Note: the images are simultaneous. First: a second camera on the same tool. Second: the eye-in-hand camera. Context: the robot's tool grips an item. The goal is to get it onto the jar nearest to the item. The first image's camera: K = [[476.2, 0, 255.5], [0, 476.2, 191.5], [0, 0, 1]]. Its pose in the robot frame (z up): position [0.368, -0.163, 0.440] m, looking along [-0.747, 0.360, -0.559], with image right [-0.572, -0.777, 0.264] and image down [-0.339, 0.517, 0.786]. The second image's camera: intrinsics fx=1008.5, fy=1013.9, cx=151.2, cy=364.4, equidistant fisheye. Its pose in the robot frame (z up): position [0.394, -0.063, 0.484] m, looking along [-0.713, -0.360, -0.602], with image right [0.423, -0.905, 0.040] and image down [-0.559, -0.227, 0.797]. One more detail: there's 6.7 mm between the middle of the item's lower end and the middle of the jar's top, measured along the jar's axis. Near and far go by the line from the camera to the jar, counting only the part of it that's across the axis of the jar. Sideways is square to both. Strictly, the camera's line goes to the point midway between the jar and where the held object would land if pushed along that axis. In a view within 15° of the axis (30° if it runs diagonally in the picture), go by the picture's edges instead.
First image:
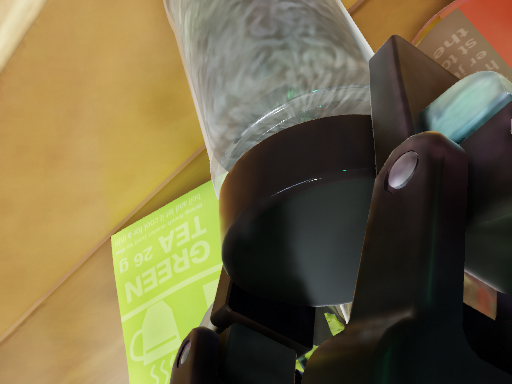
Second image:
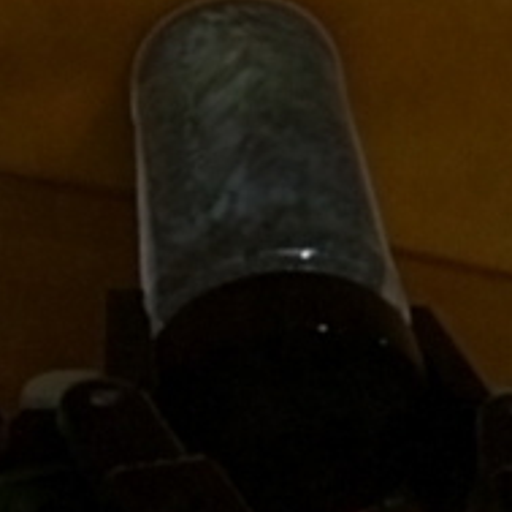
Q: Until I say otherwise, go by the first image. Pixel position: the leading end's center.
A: (330, 198)
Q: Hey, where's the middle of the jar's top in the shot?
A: (320, 172)
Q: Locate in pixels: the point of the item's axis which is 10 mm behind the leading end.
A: (339, 240)
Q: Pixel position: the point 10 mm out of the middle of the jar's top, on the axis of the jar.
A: (337, 210)
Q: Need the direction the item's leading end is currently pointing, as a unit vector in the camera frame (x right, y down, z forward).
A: [-0.08, -0.77, 0.63]
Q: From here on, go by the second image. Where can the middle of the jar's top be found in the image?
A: (277, 350)
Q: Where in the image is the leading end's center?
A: (280, 383)
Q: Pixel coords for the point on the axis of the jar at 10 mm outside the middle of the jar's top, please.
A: (285, 401)
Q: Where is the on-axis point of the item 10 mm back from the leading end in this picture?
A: (287, 428)
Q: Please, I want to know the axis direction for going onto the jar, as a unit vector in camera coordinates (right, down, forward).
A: [-0.04, -0.80, 0.60]
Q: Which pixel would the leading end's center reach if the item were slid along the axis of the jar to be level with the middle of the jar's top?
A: (275, 349)
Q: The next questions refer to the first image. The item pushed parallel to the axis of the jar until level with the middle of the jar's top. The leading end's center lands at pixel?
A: (319, 173)
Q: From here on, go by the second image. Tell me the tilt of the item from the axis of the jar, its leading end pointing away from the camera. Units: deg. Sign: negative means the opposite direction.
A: +11
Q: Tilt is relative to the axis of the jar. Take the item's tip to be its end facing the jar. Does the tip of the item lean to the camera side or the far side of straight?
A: It leans to the far side, by 11°.
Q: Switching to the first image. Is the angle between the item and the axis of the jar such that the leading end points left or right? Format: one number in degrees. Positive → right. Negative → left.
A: +8
